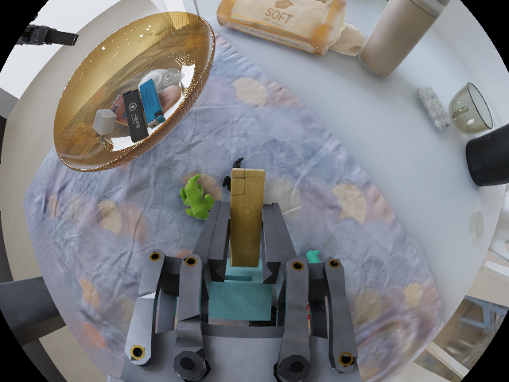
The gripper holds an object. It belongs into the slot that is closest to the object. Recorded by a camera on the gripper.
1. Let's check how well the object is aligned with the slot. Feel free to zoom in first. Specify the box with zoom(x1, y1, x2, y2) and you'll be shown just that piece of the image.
zoom(150, 130, 310, 290)
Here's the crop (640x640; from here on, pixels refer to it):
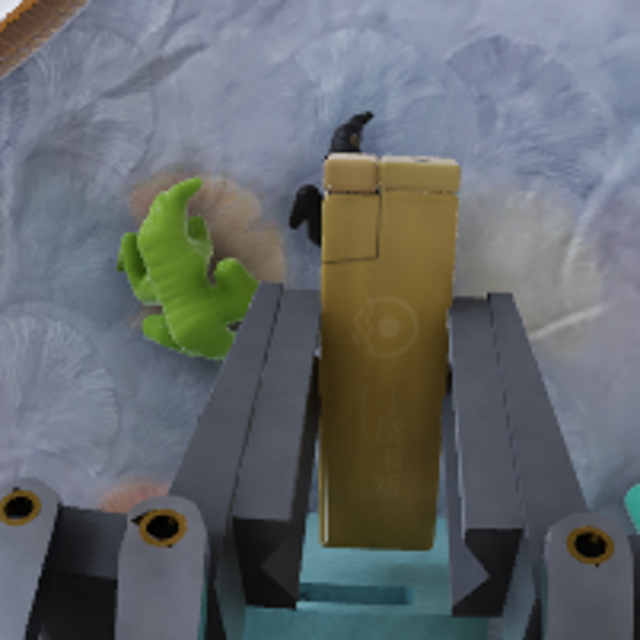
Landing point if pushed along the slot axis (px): (376, 573)

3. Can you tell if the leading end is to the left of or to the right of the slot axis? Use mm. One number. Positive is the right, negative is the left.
5

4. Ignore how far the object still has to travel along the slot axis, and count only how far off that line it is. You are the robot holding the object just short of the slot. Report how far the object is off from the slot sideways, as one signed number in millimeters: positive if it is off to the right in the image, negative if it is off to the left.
+5 mm
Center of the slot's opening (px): (349, 594)

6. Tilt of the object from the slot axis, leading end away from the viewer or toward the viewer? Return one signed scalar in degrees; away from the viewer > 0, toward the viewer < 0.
21

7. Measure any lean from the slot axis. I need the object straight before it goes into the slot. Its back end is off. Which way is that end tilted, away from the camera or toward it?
Toward the camera.
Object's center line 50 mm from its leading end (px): (385, 317)
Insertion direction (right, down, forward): [-0.02, 0.99, -0.14]

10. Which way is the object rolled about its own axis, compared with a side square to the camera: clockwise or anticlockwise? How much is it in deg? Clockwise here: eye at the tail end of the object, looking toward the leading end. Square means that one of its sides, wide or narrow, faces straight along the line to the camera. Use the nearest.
Anticlockwise, 1°
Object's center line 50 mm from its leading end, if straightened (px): (381, 305)
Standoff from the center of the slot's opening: 8 mm

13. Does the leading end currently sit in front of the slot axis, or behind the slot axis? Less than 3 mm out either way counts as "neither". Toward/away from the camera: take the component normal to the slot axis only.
Behind

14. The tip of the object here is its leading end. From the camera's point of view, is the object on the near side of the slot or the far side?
The far side.
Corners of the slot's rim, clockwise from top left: (290, 581), (414, 587), (413, 606), (280, 599)
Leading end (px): (376, 538)
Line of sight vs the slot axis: 72°
